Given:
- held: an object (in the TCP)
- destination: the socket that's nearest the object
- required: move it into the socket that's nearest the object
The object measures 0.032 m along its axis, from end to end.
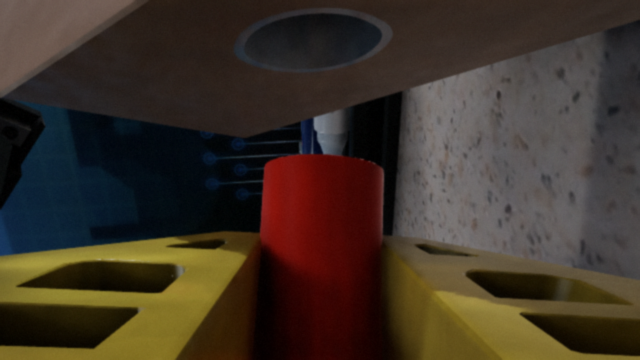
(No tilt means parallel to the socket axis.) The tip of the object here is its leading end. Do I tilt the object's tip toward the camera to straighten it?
Yes.
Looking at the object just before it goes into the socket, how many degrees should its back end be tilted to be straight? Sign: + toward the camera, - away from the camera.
-5°
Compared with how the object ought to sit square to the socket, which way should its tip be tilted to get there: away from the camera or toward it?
Toward it
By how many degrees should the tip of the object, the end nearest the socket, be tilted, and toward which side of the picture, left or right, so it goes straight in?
7° to the left
